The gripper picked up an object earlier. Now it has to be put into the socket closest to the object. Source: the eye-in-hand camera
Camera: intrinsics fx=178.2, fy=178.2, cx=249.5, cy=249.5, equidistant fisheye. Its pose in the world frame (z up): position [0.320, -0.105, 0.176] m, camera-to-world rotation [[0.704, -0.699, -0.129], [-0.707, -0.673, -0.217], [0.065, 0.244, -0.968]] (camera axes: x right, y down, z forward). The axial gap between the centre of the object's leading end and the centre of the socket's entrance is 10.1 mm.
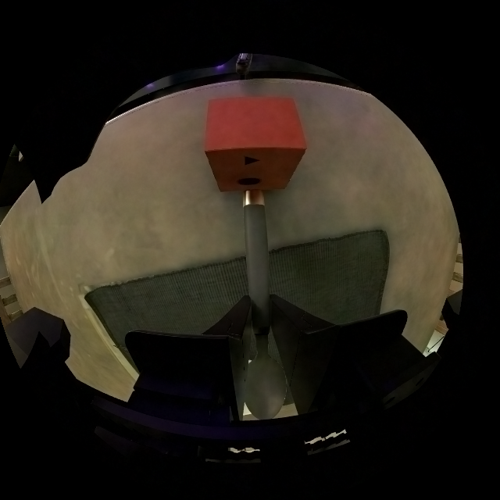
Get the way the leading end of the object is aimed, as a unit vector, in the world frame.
[0.62, 0.65, -0.44]
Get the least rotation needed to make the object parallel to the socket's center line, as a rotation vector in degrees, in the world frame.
[6, -6, 1]
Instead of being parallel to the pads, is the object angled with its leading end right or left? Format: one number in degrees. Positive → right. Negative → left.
-1
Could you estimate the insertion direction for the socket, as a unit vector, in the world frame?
[0.65, 0.70, -0.30]
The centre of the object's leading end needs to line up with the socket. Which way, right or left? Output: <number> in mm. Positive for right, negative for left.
-2.2
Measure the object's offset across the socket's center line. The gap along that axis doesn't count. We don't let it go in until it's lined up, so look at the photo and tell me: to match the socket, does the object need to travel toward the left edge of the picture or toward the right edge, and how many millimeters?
Toward the left edge, 2.2 mm
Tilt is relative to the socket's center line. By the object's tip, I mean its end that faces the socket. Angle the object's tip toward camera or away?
toward
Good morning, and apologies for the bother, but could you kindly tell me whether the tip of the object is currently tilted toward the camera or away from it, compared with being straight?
Away
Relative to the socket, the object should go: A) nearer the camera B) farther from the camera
B
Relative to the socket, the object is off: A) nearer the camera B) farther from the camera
A
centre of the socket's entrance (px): (249, 181)
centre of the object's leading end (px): (252, 191)
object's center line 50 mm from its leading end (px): (257, 262)
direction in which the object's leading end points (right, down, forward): [-0.05, -0.98, 0.20]
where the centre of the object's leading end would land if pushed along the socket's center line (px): (251, 179)
